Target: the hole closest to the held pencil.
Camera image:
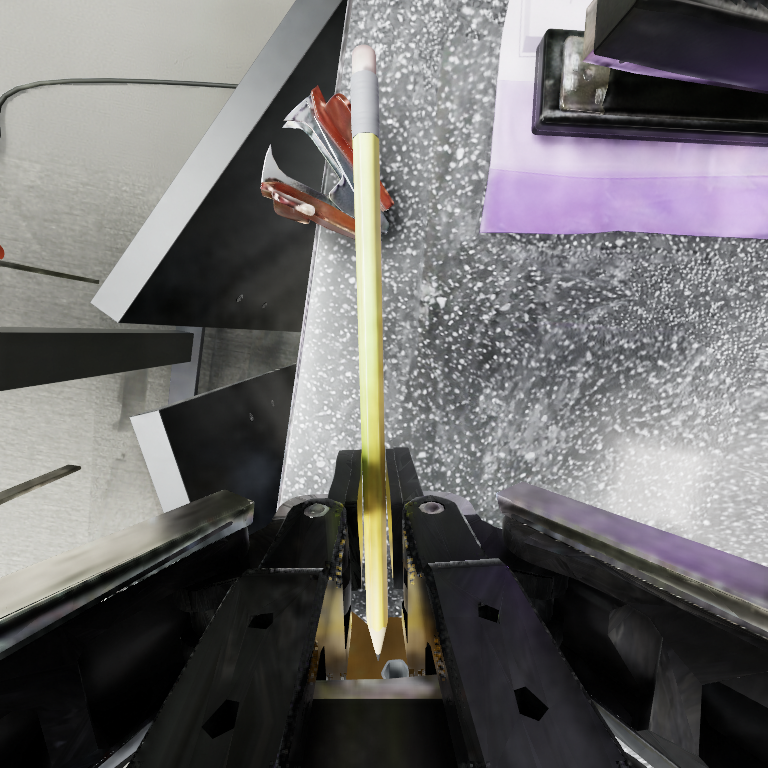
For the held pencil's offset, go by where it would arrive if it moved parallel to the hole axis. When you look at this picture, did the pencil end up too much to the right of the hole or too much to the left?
left

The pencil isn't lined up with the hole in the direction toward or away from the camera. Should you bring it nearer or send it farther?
Farther
